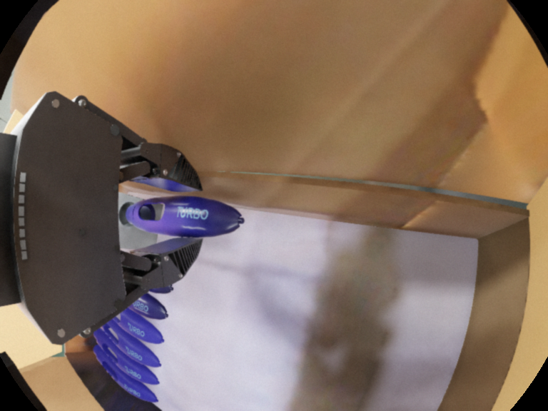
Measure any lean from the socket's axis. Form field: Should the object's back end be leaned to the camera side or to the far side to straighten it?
The back end should be leaned 6° to the far side.
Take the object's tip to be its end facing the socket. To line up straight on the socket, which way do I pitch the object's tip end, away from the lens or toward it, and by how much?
Toward the lens, 6°
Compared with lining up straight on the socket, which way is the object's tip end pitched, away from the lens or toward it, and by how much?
Away from the lens, 6°
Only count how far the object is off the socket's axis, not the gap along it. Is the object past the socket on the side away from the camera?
Yes
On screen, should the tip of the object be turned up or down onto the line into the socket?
up
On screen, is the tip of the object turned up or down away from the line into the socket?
down
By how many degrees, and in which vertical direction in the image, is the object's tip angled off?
5° down
